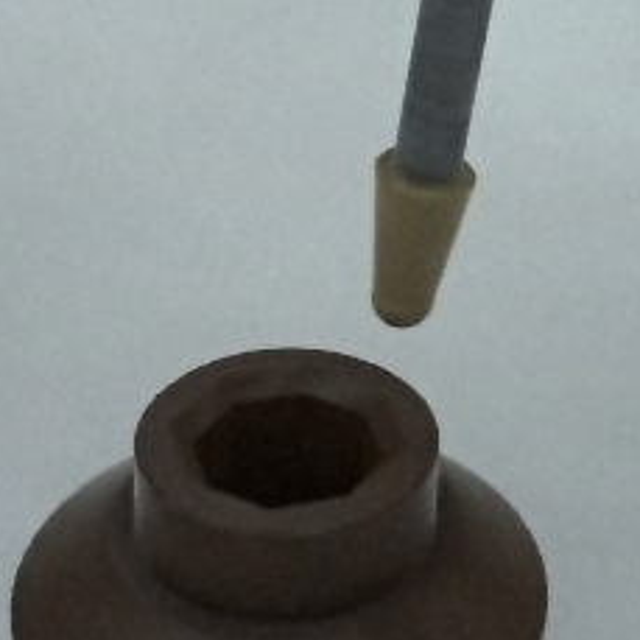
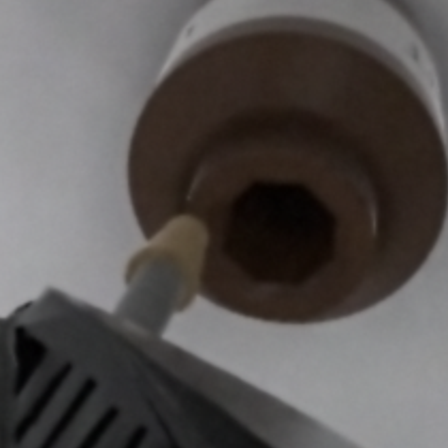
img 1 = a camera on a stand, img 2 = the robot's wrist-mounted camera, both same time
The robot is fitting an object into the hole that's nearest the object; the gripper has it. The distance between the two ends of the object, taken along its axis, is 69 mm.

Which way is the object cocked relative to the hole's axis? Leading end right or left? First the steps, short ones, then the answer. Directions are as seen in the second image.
Leading end at (190, 229)
20 mm back along its center line: (143, 312)
If it were straight, that would be at (157, 330)
The difference has a component of 17.0 px left
At about 10.81 px/mm, that's 17.0 / 10.81 = 1.6 mm
Its tail end leans asin(1.6 / 20) = 5° that way, so its leading end points right
Answer: Right

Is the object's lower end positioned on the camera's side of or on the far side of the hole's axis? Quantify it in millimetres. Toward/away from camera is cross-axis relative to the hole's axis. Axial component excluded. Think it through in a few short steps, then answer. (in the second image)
The second image: leading end at (190, 229), hole at (277, 240)
The first image: leading end at (398, 322), hole at (289, 433)
Let g be the gap along the axis, d the offset away from the second image's camera, and s the offset to the right in the second image
s ≈ -9.5 mm
In the second image it looks 0.6 mm out along the axis: 0.48 g + 0.87 d + 0.07 s = 0.6
In the first image it looks 8.0 mm out along the axis: 0.8 g + 0.42 d - 0.44 s = 8.0
Solving: g = 5.6 mm, d = -1.7 mm
Answer: 1.7 mm to the camera's side

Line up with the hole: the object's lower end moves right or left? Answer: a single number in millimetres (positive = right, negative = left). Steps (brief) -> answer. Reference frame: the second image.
Leading end at (190, 229), hole at (277, 240)
Gap along the axis ≈ 5.8 mm
Pushed straight in, it lands at (198, 205)
Its miss has a component of 85.2 px left
Scale that way ≈ 8.95 px/mm
Offset = 85.2 / 8.95 = 9.5 mm
Answer: 9.5

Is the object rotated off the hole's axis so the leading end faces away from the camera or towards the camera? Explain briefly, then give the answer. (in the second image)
Leading end at (190, 229)
20 mm back along its center line: (143, 312)
If it were straight, that would be at (157, 330)
The difference has a component of 13.3 px towards the camera
At about 8.95 px/mm, that's 13.3 / 8.95 = 1.5 mm
Its tail end leans asin(1.5 / 20) = 4° that way, so its leading end points away from the camera
Answer: Away

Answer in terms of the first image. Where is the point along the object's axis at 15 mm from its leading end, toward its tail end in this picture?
(430, 148)

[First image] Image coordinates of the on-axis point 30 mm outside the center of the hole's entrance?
(298, 66)

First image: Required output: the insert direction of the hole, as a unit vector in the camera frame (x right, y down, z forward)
[-0.09, 0.90, 0.43]

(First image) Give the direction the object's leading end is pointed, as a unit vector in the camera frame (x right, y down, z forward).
[-0.19, 0.89, 0.40]

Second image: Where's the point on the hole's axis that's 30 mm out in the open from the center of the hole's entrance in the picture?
(246, 398)

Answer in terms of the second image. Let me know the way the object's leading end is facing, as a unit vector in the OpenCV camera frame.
[0.33, -0.48, 0.81]

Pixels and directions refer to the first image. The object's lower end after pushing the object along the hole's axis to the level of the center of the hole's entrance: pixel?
(395, 386)

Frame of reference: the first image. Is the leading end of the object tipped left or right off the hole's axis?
Left

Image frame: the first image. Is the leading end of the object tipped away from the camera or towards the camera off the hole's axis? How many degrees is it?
1° towards
